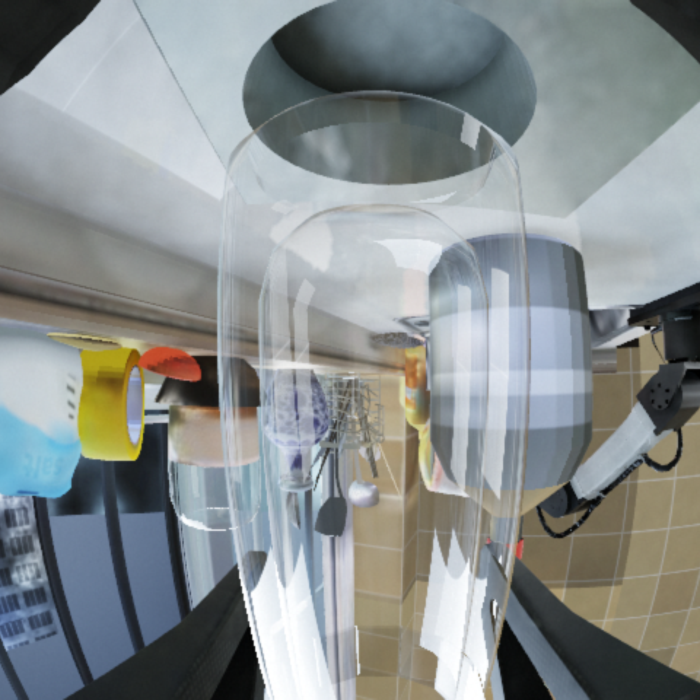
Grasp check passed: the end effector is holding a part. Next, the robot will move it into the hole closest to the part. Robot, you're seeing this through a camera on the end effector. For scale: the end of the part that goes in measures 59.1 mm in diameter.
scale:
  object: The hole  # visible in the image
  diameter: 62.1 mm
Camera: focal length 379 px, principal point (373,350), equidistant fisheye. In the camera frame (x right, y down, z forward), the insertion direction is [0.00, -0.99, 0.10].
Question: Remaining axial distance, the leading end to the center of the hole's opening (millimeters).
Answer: 10.5 mm

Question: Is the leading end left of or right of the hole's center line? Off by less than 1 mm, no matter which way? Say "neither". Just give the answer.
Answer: left

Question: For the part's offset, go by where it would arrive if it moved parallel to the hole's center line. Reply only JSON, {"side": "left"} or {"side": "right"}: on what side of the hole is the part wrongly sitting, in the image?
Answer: {"side": "left"}

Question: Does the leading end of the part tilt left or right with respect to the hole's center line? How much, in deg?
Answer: left, 1 degree

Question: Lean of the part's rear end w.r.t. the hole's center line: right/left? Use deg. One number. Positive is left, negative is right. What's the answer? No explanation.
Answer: -1

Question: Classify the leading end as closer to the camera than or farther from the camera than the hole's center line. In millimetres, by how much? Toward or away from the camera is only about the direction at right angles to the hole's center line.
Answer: farther, 4.2 mm

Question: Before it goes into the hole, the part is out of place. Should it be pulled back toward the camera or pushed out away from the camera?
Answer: Pulled back

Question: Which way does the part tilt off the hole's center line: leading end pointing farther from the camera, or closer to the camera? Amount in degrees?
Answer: closer, 7 degrees

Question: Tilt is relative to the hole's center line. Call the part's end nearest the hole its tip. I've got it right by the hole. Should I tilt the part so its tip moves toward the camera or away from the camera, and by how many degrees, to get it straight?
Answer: Tip away from the camera, 7°

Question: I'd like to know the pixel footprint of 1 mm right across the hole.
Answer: 4.7

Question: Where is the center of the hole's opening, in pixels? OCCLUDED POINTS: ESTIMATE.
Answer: (390,113)

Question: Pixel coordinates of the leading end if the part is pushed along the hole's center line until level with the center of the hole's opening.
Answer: (372,125)

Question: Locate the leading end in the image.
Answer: (372,162)
